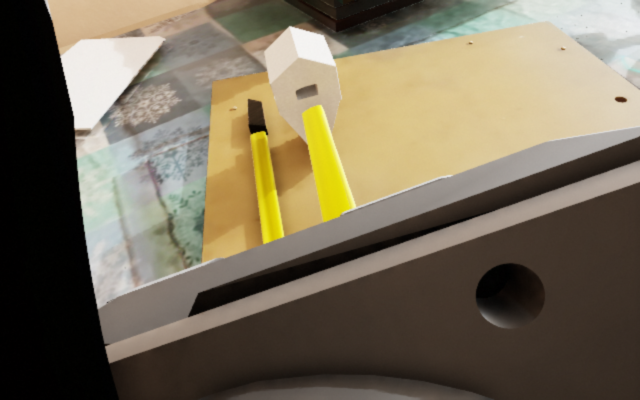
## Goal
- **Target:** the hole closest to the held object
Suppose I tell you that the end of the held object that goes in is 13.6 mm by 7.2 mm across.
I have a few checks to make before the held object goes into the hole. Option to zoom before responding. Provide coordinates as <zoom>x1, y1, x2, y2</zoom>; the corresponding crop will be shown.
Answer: <zoom>260, 60, 380, 180</zoom>
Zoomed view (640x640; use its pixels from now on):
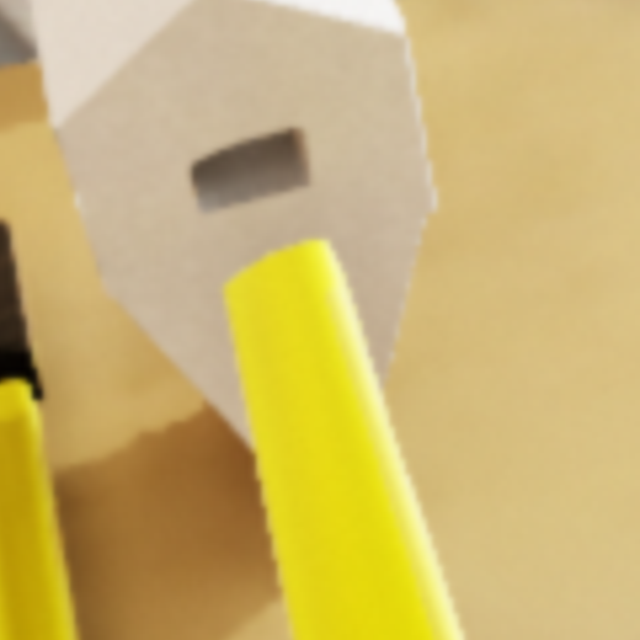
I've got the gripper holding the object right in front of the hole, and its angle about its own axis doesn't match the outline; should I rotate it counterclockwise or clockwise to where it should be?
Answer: Rotate it 13° clockwise.
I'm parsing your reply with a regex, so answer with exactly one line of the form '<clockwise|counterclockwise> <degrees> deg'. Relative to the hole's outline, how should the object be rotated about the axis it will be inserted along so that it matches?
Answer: clockwise 13 deg
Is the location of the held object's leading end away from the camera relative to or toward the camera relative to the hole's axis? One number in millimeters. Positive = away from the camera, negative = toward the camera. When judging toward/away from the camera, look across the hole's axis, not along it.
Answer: 0.9
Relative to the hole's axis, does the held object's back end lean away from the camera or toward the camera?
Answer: Toward
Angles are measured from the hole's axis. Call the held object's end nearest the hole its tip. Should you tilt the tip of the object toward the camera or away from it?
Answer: toward
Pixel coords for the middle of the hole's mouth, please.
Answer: (251, 170)
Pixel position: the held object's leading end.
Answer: (281, 280)
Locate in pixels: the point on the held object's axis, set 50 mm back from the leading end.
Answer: (340, 511)
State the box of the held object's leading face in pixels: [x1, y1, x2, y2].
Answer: [222, 238, 345, 328]
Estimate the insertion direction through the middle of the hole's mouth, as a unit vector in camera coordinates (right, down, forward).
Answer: [-0.17, -0.70, 0.69]
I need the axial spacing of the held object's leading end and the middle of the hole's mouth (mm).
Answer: 22.3 mm
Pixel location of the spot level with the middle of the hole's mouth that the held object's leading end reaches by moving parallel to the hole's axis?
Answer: (251, 177)
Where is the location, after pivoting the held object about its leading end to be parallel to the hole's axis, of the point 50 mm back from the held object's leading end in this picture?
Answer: (365, 569)
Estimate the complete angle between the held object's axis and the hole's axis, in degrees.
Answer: 9°
